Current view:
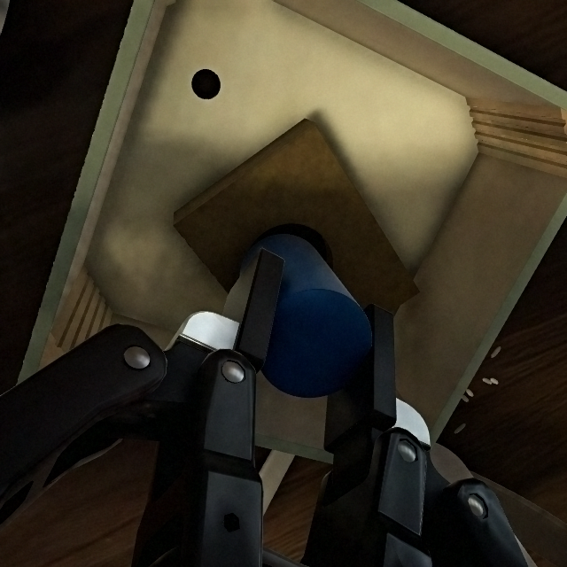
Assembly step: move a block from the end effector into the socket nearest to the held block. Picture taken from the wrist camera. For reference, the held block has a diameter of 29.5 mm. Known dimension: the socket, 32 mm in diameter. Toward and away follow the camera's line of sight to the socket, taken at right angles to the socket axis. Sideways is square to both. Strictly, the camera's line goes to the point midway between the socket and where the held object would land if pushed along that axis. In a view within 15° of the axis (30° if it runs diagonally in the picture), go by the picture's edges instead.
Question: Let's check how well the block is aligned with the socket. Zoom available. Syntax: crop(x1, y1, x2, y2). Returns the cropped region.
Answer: crop(130, 190, 380, 440)
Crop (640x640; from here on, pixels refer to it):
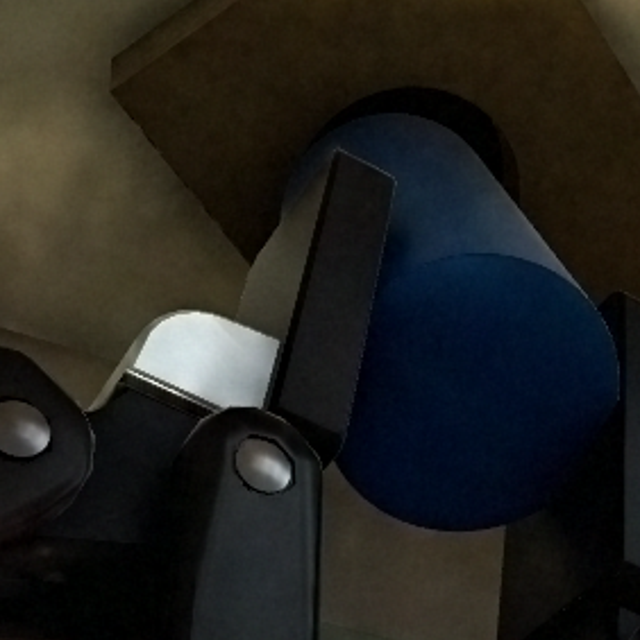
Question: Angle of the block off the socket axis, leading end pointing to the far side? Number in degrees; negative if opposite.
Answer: 4
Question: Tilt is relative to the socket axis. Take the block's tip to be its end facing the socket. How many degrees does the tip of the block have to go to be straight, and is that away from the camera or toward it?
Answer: 4°, toward the camera
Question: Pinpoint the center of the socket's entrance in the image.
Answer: (407, 198)
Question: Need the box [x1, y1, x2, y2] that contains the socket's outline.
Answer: [293, 87, 519, 303]
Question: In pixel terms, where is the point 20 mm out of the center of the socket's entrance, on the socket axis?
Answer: (436, 251)
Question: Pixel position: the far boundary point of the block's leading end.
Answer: (434, 306)
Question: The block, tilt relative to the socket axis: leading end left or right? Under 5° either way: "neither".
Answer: neither
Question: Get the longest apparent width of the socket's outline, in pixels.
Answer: 231
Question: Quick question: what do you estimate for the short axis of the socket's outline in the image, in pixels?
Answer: 212
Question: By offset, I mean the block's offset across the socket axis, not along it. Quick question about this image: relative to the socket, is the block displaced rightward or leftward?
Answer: It's displaced leftward.
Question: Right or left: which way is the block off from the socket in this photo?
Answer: It's off to the left.
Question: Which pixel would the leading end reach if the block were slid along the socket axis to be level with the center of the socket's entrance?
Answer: (384, 208)
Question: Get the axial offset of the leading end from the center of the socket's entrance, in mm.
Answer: 4
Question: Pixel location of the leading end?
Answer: (388, 217)
